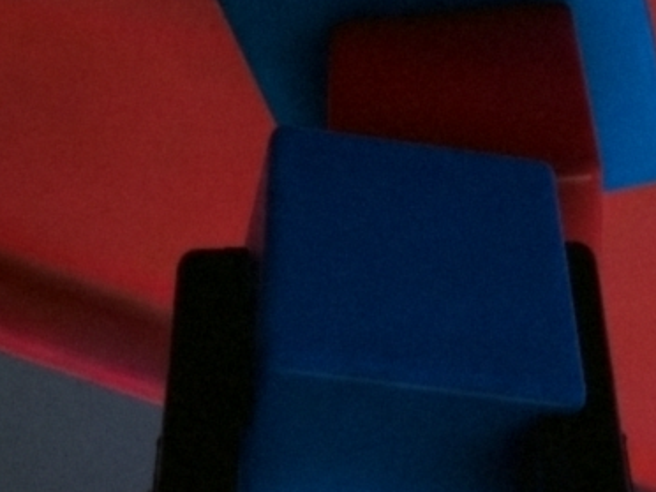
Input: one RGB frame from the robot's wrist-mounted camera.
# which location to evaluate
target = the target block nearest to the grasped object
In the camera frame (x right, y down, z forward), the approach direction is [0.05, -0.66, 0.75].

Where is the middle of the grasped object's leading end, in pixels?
(384, 228)
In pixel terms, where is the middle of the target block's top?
(470, 269)
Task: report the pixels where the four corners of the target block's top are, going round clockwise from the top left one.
(325, 188), (604, 168), (602, 343), (354, 357)
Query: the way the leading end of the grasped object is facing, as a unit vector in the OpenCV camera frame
[0.04, -0.69, 0.72]
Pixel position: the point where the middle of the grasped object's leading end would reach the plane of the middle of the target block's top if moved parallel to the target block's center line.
(383, 217)
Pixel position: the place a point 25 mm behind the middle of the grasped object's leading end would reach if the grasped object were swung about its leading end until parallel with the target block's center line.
(389, 424)
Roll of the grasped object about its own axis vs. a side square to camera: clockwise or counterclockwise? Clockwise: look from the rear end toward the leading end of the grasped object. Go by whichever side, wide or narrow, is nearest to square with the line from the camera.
Clockwise
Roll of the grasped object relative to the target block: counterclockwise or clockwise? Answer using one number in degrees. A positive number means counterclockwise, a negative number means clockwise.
-18
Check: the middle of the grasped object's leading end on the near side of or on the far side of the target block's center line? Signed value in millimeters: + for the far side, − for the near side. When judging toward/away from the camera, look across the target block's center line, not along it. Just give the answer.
-9.1
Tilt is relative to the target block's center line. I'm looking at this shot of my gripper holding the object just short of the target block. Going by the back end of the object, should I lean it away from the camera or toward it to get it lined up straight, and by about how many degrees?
Toward the camera, 3°
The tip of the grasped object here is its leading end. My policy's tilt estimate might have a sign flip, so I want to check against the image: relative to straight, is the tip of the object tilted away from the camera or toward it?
The tip is tilted toward the camera.
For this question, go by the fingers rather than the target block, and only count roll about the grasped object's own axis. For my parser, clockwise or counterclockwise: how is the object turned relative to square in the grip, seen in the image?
clockwise
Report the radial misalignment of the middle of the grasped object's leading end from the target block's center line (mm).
12.9 mm
